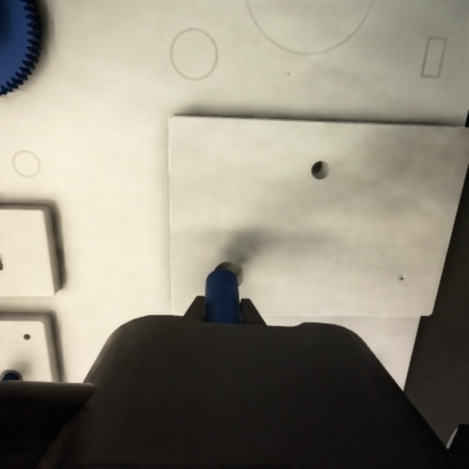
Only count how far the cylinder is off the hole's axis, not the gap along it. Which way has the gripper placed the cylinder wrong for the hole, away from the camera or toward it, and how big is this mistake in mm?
Toward the camera, 2.0 mm.

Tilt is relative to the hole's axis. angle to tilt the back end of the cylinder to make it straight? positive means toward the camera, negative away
+6°

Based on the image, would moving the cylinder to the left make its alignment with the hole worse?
Yes
